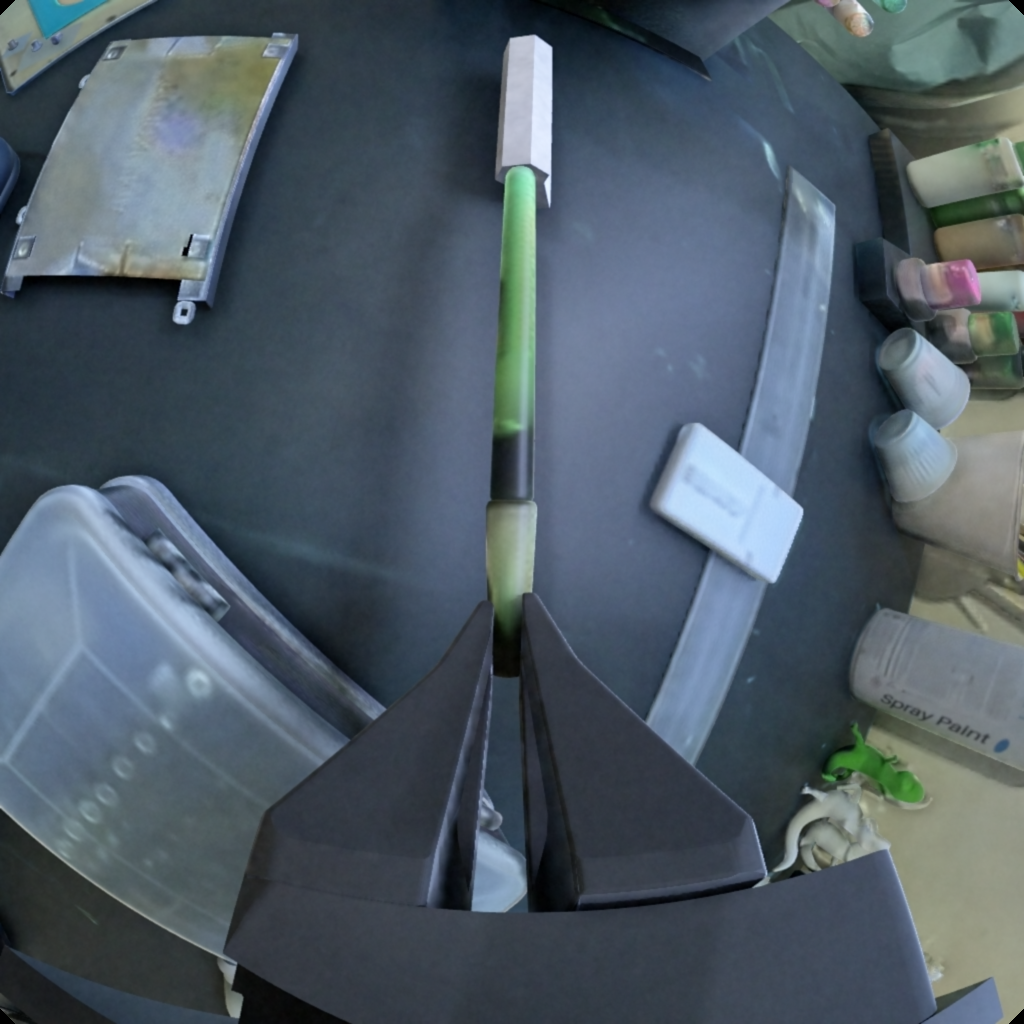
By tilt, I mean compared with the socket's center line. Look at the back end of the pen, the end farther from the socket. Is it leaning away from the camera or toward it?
Toward it
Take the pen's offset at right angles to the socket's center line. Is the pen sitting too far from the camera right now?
No
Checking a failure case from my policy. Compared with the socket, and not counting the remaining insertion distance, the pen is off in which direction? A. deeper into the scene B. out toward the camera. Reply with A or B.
B
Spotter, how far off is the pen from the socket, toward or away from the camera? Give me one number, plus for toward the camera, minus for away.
+8.3 mm
